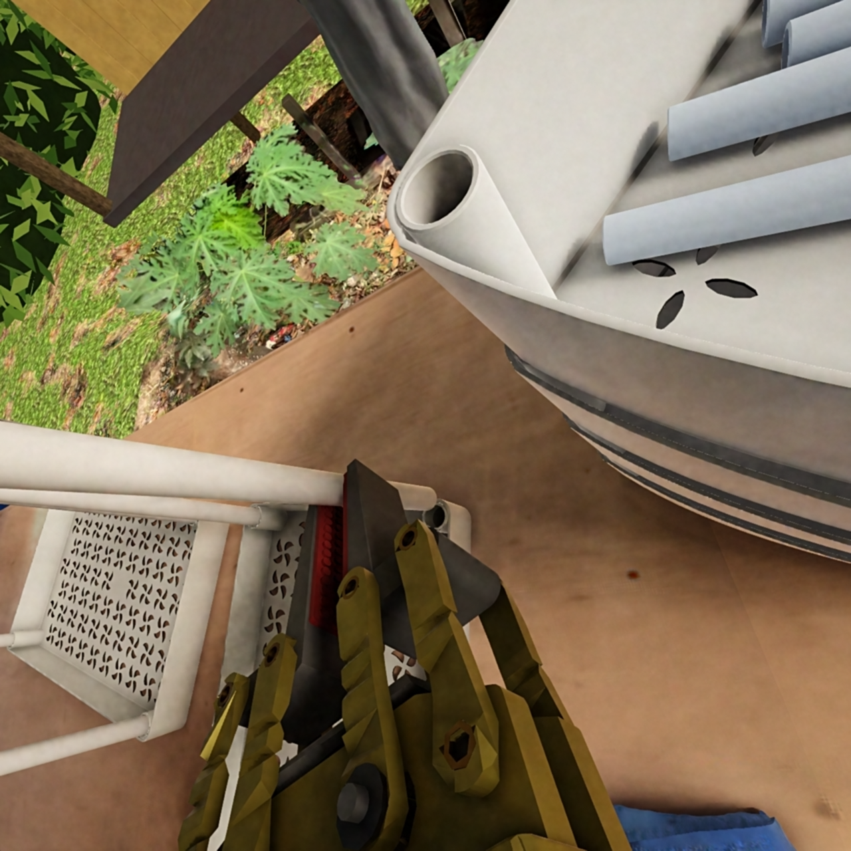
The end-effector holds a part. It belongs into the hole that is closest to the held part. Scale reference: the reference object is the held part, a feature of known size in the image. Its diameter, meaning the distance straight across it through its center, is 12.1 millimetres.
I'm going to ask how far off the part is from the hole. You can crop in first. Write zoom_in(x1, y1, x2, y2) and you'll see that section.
zoom_in(380, 460, 480, 560)
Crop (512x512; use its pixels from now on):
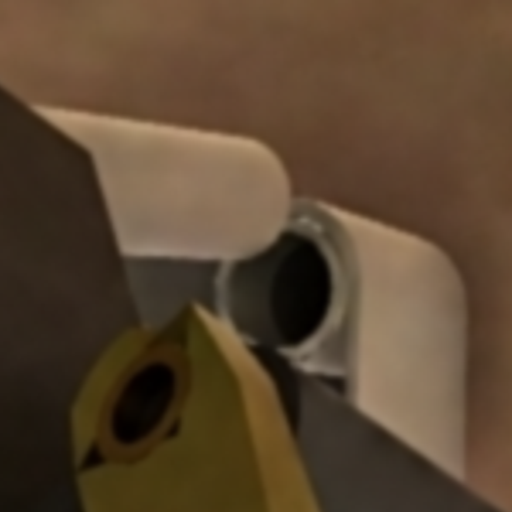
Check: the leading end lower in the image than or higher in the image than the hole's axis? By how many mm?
8.2 mm higher
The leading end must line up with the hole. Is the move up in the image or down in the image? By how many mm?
8.2 mm down
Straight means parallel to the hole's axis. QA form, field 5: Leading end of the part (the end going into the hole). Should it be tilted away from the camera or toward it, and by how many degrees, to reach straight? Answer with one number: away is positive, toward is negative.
-5°
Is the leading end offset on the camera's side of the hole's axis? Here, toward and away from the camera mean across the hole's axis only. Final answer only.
yes
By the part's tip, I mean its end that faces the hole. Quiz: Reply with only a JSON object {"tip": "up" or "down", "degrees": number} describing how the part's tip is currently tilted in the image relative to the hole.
{"tip": "up", "degrees": 4}
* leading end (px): [237, 198]
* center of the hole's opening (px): [278, 289]
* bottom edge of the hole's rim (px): [266, 347]
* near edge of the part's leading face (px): [290, 209]
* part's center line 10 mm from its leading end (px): [191, 193]
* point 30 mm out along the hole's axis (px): [122, 259]
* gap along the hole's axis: 13.8 mm
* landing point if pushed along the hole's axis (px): [303, 215]
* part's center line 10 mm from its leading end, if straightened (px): [185, 185]
